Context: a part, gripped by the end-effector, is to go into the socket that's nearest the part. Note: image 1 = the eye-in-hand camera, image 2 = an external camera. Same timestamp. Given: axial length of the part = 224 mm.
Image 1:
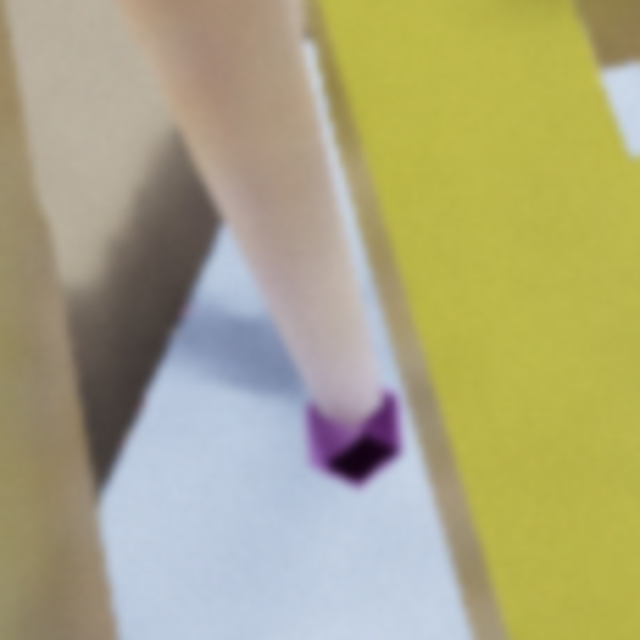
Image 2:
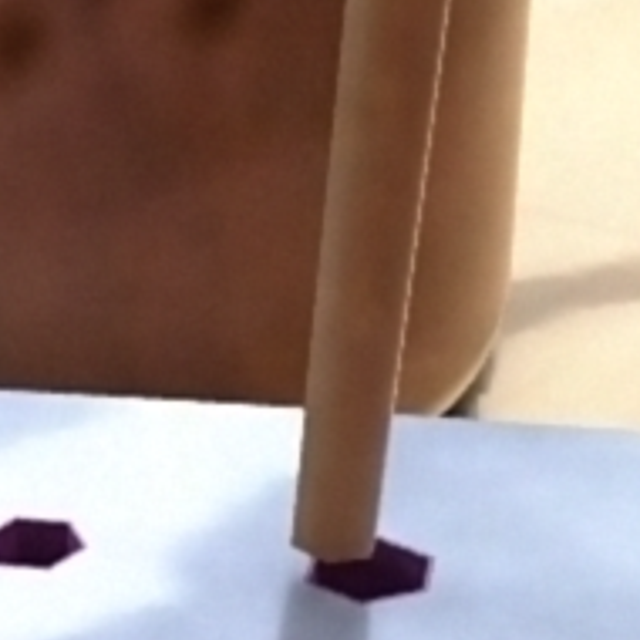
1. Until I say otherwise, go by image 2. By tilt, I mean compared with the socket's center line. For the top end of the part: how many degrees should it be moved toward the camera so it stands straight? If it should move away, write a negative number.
+1.8°
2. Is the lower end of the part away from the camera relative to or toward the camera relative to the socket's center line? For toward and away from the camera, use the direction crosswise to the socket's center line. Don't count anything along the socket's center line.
toward
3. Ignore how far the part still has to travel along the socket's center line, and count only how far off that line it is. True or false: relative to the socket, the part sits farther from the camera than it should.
False
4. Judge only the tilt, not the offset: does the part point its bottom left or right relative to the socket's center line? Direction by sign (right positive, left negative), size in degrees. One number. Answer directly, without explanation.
-4.0
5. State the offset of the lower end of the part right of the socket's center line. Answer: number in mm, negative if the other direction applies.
-2
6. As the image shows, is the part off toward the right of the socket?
No
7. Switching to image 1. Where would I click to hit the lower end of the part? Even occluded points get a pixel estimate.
(348, 389)
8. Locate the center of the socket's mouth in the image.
(354, 429)
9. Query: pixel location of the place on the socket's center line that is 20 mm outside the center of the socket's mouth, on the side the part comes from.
(338, 367)
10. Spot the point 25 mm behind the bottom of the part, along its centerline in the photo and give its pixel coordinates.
(331, 339)
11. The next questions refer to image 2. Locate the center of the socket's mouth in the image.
(369, 569)
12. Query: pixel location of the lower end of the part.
(333, 541)
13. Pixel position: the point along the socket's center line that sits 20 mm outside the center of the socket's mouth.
(385, 218)
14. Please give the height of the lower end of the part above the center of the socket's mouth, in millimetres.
2 mm
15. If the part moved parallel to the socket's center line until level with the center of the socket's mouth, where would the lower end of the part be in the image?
(332, 577)
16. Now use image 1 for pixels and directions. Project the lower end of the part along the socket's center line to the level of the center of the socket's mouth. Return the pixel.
(350, 395)
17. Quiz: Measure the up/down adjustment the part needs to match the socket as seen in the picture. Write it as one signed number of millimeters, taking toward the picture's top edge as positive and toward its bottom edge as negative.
-2 mm
